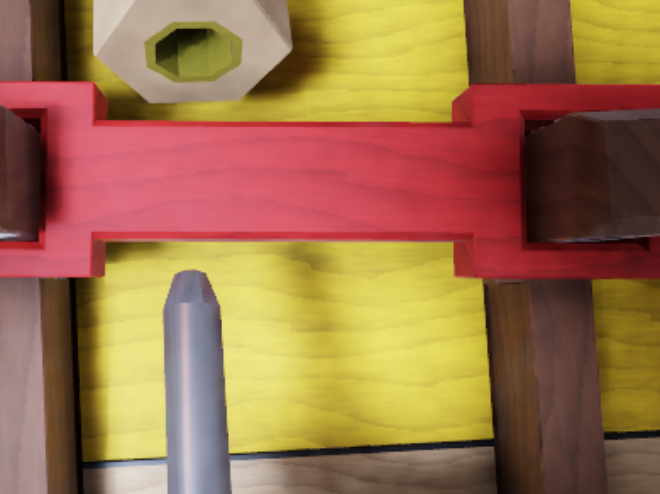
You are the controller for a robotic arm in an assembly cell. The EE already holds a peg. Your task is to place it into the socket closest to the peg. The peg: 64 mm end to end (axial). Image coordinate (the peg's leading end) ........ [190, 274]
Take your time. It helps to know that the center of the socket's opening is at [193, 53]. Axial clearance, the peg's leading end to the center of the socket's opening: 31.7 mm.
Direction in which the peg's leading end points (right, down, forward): [-0.07, -0.91, 0.41]
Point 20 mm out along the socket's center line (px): [200, 180]
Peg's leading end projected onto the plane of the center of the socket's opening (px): [180, 67]
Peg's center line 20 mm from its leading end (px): [197, 436]

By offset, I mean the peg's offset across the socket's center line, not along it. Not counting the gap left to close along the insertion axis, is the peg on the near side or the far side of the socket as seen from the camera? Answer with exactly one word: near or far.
far

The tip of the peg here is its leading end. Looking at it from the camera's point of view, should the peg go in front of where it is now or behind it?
front
